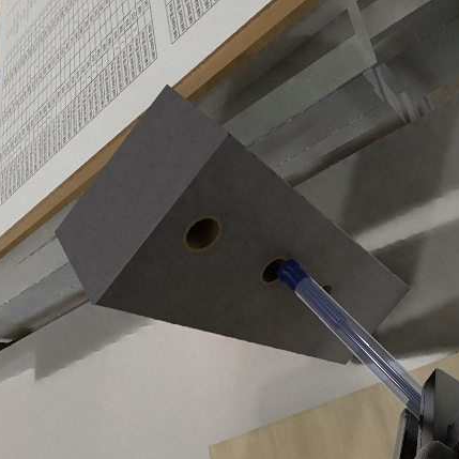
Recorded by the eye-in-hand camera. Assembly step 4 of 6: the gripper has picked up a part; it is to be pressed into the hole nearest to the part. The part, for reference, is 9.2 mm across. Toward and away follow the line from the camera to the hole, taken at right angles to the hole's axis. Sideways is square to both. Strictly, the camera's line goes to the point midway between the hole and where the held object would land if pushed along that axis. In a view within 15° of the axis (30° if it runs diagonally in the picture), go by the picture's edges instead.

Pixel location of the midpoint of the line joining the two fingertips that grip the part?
x=450, y=411
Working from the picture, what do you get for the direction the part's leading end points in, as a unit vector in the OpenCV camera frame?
[-0.58, -0.55, 0.60]
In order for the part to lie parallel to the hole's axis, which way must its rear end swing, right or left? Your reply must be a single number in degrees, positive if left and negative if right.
0
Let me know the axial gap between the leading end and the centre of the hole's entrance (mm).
1.2 mm
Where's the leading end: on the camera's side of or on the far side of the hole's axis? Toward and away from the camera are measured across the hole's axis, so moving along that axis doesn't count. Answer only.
far side
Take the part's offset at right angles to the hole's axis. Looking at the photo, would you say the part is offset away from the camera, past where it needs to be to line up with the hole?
Yes
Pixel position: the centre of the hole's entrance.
x=274, y=270
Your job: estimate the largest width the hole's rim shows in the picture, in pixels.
30 px
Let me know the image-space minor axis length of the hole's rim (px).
16 px
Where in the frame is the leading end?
x=287, y=269
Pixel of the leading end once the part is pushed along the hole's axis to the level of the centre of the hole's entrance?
x=285, y=267
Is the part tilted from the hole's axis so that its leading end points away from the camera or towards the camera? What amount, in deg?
away, 1°
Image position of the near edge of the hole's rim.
x=268, y=264
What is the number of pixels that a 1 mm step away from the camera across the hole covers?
1.6
